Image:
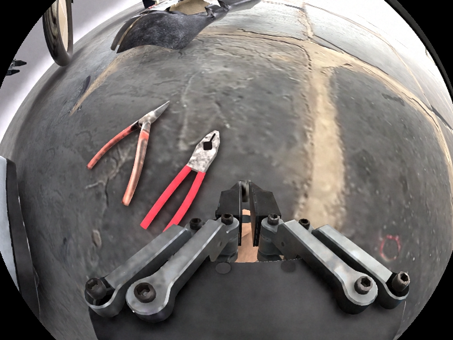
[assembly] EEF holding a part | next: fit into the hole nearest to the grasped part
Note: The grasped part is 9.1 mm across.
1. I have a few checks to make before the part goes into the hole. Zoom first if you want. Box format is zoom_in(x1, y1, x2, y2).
zoom_in(200, 150, 300, 250)
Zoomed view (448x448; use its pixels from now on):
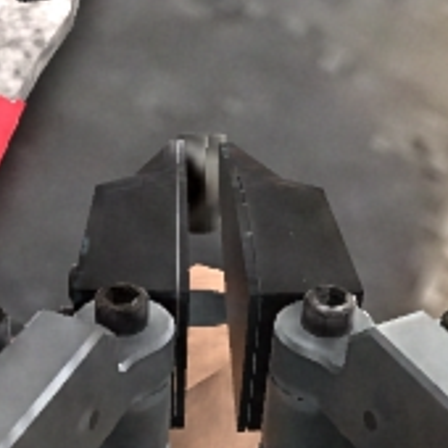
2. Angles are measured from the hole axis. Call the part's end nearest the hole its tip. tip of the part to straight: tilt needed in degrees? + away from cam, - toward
+9°
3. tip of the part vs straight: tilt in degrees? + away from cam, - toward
-9°
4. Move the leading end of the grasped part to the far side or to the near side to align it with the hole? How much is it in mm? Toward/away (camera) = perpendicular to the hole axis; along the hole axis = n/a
Far side, 3 mm
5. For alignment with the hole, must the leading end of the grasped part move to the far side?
Yes
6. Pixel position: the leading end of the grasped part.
(199, 229)
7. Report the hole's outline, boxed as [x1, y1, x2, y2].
[163, 292, 238, 322]
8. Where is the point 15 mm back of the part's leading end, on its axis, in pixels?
(200, 148)
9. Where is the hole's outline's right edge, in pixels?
(239, 307)
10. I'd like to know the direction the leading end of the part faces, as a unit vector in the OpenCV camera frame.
[0.00, 1.00, -0.02]
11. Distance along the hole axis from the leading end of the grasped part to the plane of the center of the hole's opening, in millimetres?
17 mm
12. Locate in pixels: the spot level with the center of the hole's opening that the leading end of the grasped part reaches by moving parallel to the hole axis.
(197, 312)
